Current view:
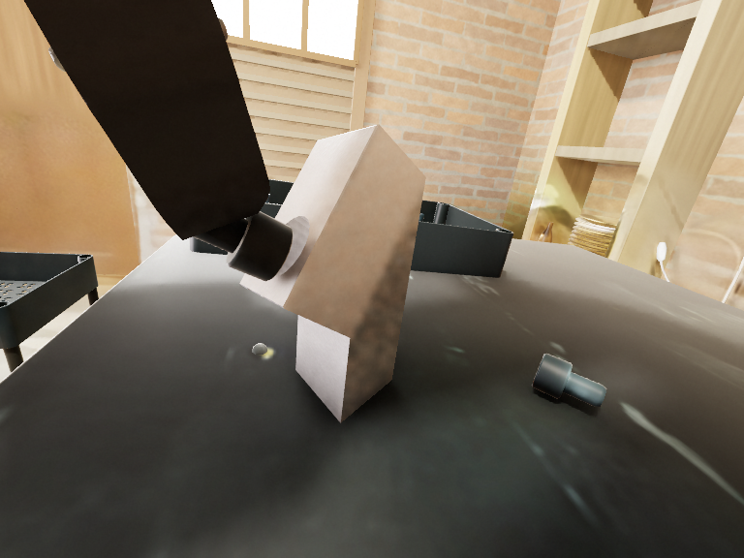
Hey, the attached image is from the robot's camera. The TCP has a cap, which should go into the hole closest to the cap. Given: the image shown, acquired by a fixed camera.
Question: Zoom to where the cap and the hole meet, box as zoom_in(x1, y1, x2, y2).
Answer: zoom_in(180, 140, 380, 340)
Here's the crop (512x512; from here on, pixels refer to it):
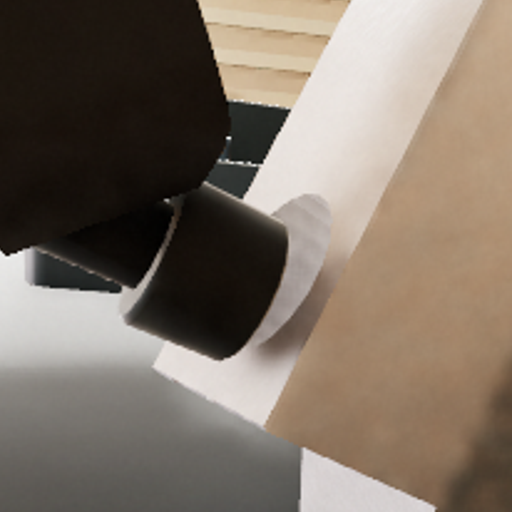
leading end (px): [254, 293]
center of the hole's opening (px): [271, 270]
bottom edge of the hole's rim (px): [224, 348]
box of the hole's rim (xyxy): [216, 193, 331, 352]
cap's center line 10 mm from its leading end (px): [182, 260]
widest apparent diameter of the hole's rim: 179 px
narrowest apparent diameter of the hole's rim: 78 px
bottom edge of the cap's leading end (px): [220, 362]
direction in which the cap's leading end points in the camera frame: [0.77, 0.38, 0.52]
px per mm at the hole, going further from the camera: 3.1
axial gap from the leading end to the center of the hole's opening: 4 mm
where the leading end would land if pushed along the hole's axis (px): [280, 308]
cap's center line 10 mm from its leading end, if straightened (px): [189, 256]

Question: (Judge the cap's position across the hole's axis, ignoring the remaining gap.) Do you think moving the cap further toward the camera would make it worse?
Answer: Yes

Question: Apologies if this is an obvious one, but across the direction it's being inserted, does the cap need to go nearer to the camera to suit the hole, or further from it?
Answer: further

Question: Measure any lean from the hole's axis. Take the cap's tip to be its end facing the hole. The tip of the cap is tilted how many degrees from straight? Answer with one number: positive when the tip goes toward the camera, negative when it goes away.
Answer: +9°

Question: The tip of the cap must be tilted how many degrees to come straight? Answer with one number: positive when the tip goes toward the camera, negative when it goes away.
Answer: -9°

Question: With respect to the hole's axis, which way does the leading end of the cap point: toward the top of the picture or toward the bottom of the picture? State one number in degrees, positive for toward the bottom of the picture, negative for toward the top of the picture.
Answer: -5

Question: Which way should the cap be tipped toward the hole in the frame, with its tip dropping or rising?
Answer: dropping
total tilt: 10 deg
